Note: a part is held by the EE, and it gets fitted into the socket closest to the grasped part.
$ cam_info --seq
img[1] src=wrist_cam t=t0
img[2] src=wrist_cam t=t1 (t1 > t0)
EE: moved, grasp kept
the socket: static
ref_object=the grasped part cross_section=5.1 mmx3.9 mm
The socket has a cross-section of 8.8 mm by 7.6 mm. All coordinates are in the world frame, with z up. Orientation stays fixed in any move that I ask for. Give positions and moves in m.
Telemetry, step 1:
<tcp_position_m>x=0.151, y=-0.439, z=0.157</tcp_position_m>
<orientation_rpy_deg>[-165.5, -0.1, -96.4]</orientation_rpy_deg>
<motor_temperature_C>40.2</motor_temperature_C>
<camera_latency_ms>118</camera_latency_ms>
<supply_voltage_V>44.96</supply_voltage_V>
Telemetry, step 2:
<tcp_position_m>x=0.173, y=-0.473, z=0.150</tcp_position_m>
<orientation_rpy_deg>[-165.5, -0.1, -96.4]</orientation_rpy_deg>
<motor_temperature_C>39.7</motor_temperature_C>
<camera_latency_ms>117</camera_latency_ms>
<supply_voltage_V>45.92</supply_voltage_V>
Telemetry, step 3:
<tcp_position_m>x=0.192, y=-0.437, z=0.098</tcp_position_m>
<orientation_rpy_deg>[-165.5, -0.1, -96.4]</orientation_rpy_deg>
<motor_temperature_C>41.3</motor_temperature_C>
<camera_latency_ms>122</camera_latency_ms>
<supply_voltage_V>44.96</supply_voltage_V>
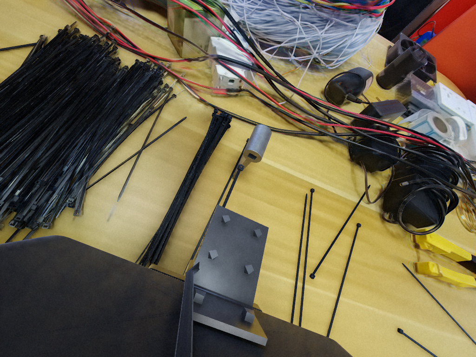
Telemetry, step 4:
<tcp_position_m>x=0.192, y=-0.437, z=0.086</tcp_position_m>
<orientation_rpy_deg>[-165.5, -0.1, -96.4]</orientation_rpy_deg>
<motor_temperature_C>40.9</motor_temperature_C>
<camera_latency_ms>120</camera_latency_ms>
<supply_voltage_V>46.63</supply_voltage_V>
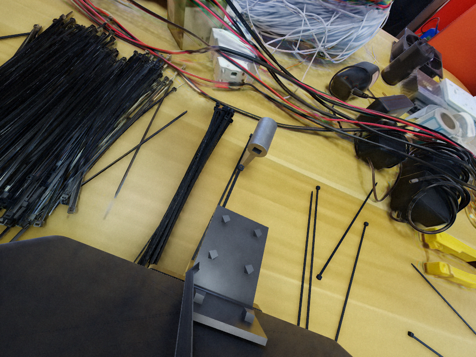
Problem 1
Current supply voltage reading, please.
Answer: 46.63 V
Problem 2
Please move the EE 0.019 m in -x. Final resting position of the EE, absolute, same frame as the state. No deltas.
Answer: x=0.173, y=-0.437, z=0.086
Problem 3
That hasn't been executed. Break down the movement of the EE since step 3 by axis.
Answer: x=0.000, y=0.000, z=-0.012
